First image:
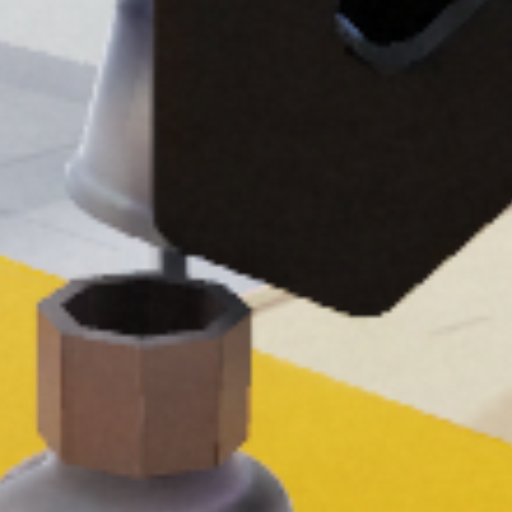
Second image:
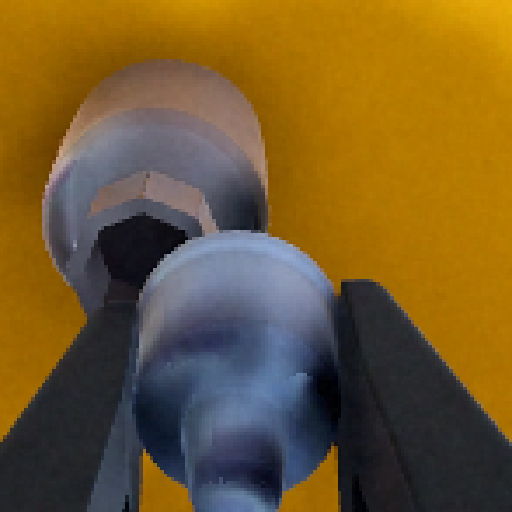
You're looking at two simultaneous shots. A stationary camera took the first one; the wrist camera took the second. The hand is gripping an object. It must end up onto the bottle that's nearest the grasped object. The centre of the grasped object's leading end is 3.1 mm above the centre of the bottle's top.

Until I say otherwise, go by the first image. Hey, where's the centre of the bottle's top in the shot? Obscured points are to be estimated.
(143, 306)

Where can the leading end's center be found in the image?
(197, 214)

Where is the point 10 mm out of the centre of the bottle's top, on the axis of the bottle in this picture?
(146, 143)

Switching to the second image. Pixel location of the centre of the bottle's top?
(142, 270)

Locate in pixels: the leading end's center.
(240, 319)

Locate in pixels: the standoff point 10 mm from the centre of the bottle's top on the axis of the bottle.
(132, 314)

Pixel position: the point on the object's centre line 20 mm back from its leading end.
(237, 485)

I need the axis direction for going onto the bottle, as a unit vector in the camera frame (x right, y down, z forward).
[0.05, -0.16, 0.99]

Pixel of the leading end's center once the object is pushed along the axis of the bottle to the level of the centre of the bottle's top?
(240, 306)

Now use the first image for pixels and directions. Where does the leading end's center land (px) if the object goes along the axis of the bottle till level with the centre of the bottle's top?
(196, 261)

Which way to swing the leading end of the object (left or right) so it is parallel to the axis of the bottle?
right

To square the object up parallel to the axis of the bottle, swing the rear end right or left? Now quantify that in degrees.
left, 12°

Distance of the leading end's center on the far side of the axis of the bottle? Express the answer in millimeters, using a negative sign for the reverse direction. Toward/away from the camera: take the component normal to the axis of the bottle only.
8.1

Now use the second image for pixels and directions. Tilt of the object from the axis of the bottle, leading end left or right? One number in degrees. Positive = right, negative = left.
-1

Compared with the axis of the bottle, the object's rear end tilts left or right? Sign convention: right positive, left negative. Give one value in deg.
1
